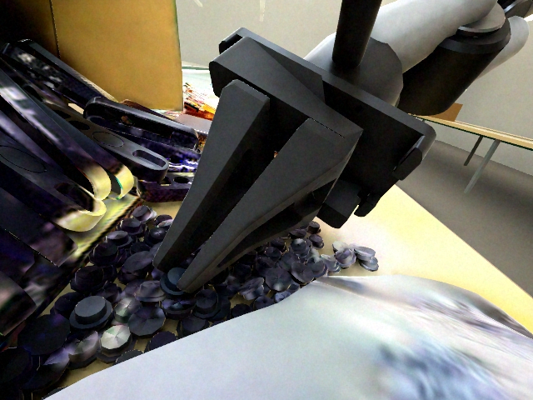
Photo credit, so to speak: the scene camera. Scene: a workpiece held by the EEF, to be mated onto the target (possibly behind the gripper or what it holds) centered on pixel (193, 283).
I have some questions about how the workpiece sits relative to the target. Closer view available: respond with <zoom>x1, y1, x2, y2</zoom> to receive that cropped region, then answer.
<zoom>110, 230, 220, 340</zoom>
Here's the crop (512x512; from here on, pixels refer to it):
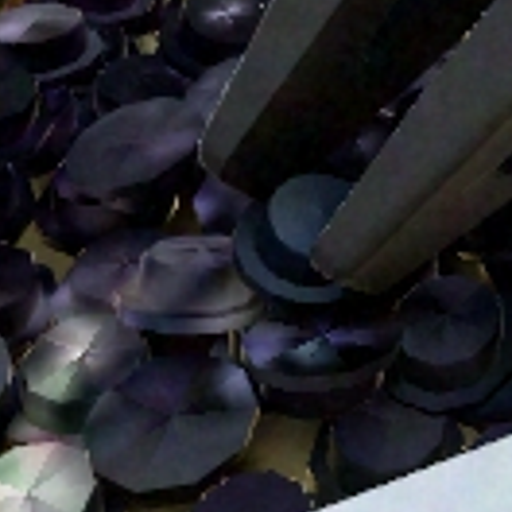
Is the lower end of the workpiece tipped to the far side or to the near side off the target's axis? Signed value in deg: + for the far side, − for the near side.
+5
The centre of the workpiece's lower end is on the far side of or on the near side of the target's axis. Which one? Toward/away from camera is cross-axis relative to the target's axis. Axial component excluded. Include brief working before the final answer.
Lower end at [306, 250], target at [387, 251]
Gap along the axis ≈ 5.9 mm
Pushed straight on, it lands at [304, 296]
Its miss has a component of 43.0 px to the near side
Scale that way ≈ 8.09 px/mm
Offset = 43.0 / 8.09 = 5.3 mm
Answer: Near side
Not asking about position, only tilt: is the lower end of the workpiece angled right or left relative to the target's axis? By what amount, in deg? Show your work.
Lower end at [306, 250]
10 mm back along its center line: [338, 175]
If it were straight, that would be at [310, 166]
The difference has a component of 28.7 px right
At about 12.11 px/mm, that's 28.7 / 12.11 = 2.4 mm
Its back end leans asin(2.4 / 10) = 14° that way, so its lower end points left
Answer: Left, 14°
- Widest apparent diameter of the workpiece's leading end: 147 px
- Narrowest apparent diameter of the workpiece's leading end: 117 px
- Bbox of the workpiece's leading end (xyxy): [230, 193, 378, 312]
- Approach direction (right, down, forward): [-0.19, 0.88, 0.44]
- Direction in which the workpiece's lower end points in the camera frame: [-0.43, 0.80, 0.43]
